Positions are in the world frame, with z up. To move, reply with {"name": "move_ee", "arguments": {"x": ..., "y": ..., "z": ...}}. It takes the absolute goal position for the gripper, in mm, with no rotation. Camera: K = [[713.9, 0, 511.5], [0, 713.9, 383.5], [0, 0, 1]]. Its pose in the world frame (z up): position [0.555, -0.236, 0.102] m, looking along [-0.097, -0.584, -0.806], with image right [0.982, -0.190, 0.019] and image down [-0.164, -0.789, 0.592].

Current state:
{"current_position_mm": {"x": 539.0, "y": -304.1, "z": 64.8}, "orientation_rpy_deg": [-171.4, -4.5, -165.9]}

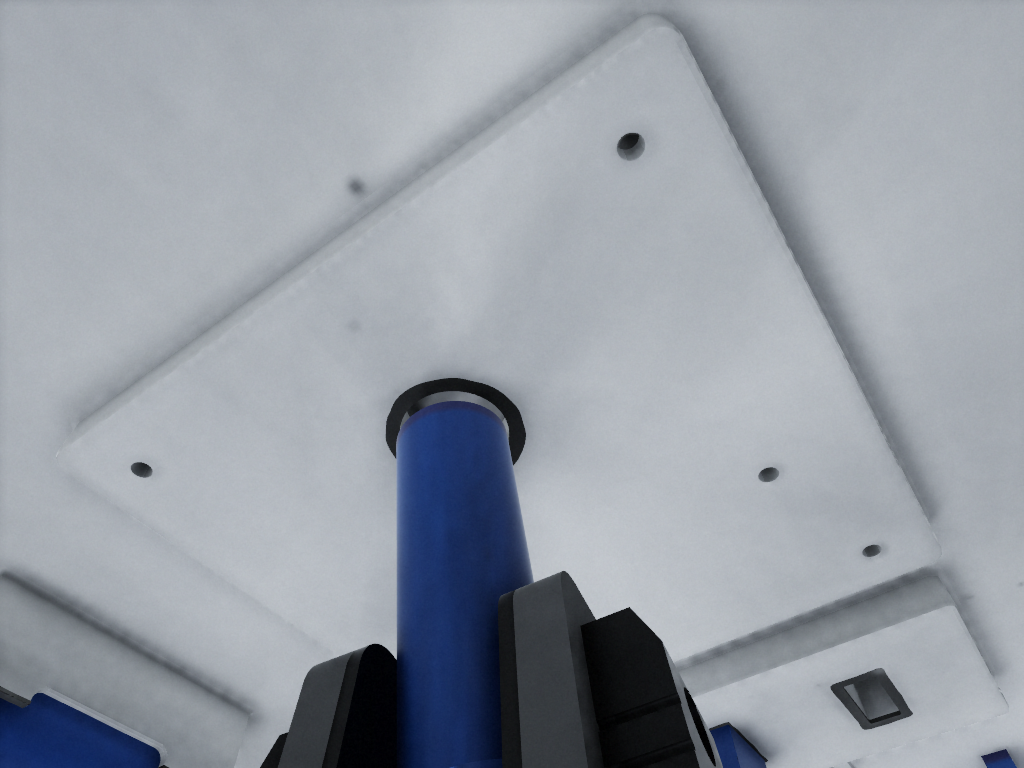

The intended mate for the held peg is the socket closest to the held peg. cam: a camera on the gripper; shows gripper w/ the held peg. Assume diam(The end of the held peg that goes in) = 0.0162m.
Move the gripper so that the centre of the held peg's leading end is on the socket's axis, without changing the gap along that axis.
{"name": "move_ee", "arguments": {"x": 538.1, "y": -308.2, "z": 64.8}}
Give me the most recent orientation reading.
[-171.4, -4.5, -165.9]
